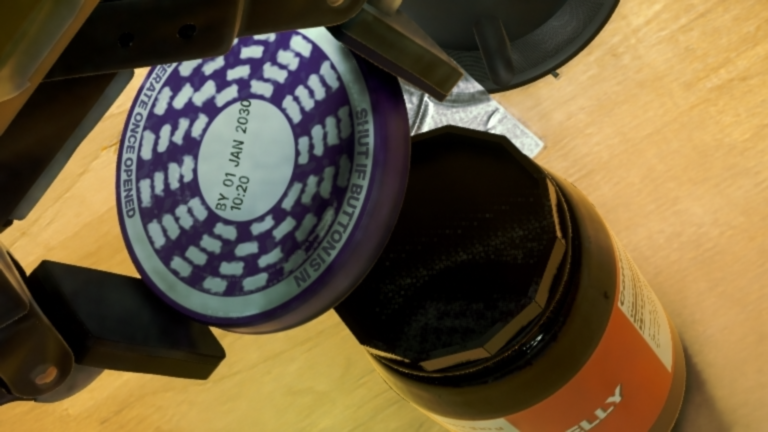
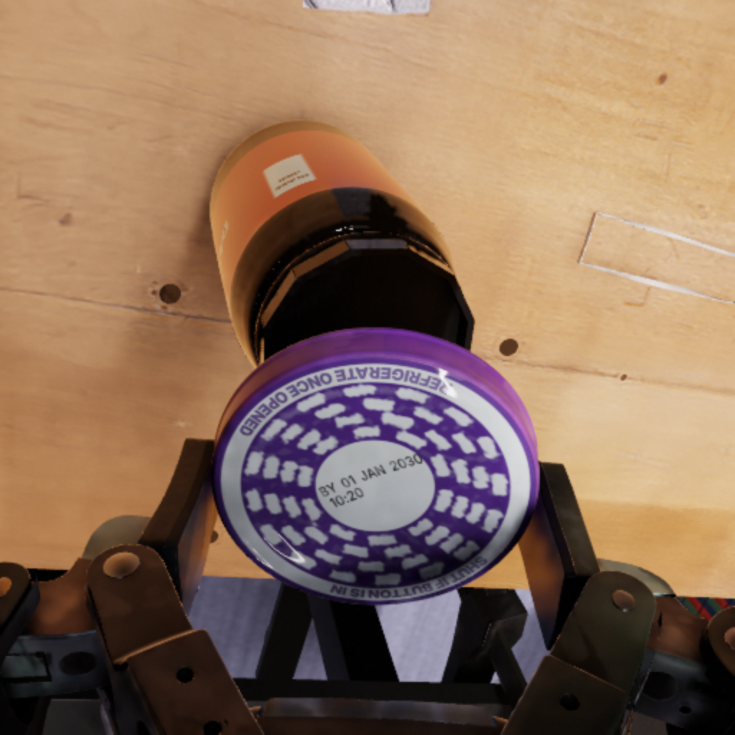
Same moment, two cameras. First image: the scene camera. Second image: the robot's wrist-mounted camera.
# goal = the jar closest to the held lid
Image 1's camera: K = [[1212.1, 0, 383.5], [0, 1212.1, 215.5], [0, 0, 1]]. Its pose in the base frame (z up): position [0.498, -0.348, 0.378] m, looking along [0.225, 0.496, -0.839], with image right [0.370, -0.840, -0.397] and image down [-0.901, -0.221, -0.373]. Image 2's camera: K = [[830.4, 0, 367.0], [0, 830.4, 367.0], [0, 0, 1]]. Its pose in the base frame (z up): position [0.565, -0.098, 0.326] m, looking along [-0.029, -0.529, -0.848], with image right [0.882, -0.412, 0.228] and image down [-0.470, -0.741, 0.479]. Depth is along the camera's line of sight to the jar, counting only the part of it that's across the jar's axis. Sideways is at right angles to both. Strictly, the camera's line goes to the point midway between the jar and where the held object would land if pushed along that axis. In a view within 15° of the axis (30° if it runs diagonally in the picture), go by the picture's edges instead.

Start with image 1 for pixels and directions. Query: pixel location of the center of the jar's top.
(434, 239)
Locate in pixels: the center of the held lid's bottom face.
(266, 166)
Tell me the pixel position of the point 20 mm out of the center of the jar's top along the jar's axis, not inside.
(402, 207)
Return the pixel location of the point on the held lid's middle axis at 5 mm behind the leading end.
(251, 161)
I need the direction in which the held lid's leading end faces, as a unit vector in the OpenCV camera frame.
[0.52, 0.16, 0.84]
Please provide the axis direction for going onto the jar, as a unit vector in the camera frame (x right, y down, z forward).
[0.40, 0.37, 0.84]
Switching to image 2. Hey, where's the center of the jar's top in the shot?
(371, 350)
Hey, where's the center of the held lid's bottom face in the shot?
(375, 465)
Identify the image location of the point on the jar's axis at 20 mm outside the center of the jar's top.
(389, 386)
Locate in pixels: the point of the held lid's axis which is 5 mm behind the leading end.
(375, 481)
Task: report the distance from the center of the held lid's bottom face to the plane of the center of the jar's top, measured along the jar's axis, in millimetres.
58.7 mm
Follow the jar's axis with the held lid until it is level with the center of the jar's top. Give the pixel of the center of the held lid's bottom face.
(323, 339)
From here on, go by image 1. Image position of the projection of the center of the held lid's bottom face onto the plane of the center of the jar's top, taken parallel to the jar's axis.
(383, 266)
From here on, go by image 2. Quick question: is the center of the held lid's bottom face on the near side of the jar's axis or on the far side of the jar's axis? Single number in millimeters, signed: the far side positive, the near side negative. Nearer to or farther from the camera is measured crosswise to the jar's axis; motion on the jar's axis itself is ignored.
-9.3
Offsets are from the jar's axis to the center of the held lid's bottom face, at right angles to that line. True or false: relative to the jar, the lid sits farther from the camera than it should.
False
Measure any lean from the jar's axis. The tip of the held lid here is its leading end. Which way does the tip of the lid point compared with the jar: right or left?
Right
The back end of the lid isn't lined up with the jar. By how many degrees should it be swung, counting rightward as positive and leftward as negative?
+14°
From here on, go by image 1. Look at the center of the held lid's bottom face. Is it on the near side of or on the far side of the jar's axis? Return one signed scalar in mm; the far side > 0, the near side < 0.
5.3
